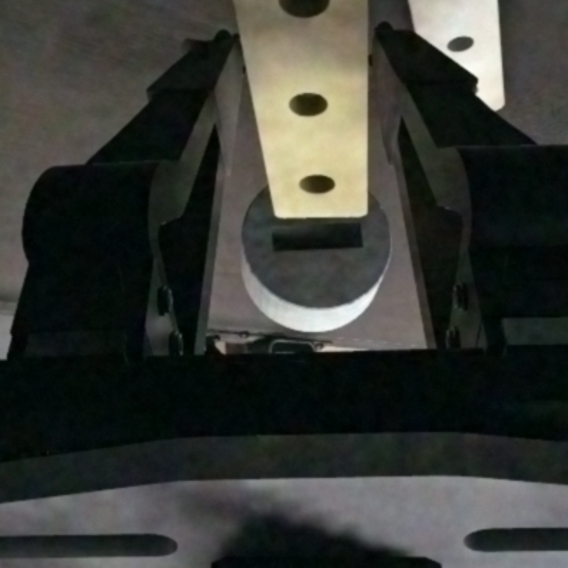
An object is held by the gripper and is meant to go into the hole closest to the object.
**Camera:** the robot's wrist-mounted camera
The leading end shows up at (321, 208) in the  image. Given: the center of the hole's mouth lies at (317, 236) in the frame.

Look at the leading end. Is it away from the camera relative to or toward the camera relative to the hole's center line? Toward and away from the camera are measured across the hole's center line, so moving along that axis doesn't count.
Toward
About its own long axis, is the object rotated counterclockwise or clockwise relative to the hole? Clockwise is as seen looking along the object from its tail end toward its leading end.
Clockwise
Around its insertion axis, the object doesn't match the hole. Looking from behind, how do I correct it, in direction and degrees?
Counter-clockwise by 4.3°
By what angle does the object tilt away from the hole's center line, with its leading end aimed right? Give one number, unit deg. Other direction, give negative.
8.5
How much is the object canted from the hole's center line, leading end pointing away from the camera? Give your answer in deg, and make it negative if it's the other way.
-3.8
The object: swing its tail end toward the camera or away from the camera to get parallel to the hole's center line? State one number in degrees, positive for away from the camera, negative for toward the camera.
-3.8
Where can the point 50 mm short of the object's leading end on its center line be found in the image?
(313, 108)
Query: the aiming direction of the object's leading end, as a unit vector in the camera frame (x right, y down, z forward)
[0.09, 0.55, 0.83]
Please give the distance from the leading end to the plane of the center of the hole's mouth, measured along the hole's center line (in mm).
31 mm
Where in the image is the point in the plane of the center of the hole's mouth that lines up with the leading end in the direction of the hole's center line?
(312, 247)
